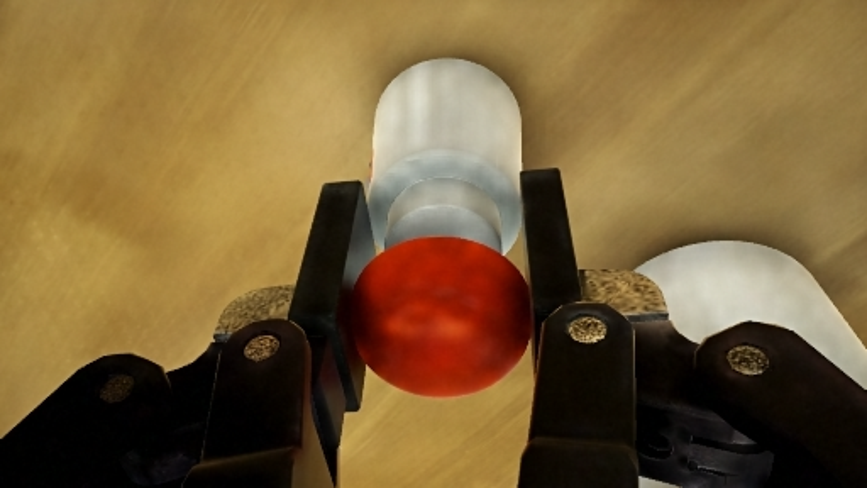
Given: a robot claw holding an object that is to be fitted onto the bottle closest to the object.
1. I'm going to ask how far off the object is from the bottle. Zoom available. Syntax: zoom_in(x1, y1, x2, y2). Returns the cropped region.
zoom_in(250, 110, 540, 400)
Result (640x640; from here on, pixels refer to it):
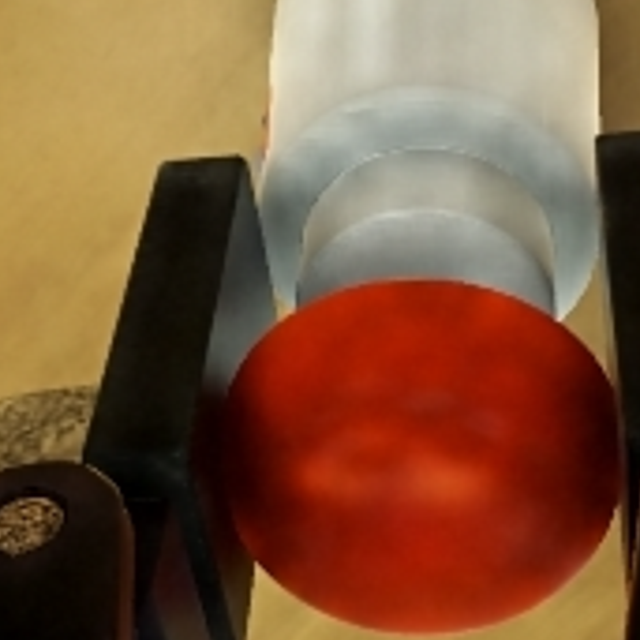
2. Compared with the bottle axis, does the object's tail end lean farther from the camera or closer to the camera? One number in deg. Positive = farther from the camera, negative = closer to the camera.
+1
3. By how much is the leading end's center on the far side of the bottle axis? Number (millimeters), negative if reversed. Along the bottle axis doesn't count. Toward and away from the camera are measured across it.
-2.4
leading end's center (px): [422, 431]
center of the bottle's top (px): [424, 321]
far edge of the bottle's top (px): [420, 421]
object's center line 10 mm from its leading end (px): [418, 528]
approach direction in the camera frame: [0.03, -0.60, 0.80]
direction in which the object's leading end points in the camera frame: [0.04, -0.62, 0.79]
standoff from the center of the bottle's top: 16.4 mm
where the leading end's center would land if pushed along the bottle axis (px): [427, 298]
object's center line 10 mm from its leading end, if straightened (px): [418, 526]
